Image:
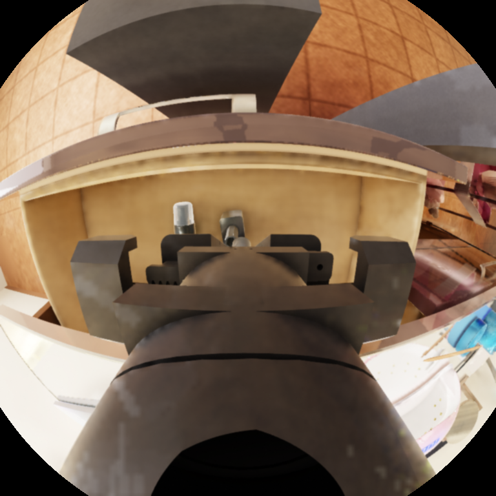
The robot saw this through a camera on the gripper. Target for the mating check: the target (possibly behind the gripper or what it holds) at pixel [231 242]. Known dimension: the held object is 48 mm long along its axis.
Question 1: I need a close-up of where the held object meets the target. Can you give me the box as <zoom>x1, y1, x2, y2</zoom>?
<zoom>200, 190, 300, 290</zoom>
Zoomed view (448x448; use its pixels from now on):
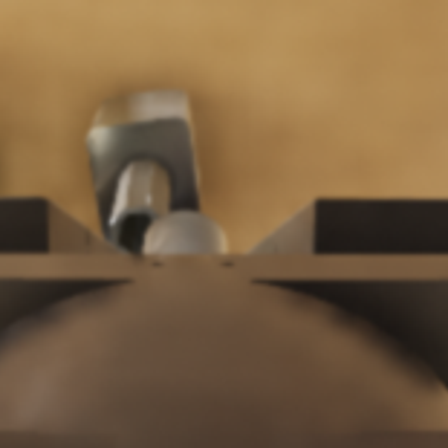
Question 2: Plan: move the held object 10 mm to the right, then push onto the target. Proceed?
No. That move goes the wrong way. Tilt the held object's rear end 13.4 deg toward the viewer, pivoting on its leading end. Move the held object 10 mm to the left. Then slide it straight on.
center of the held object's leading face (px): x=185, y=245
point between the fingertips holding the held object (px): x=192, y=294
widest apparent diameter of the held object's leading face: 82 px
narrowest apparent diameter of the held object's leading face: 68 px
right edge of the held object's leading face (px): x=226, y=247
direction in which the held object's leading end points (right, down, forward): [-0.02, -0.56, 0.83]
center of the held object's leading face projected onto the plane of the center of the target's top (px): x=185, y=234
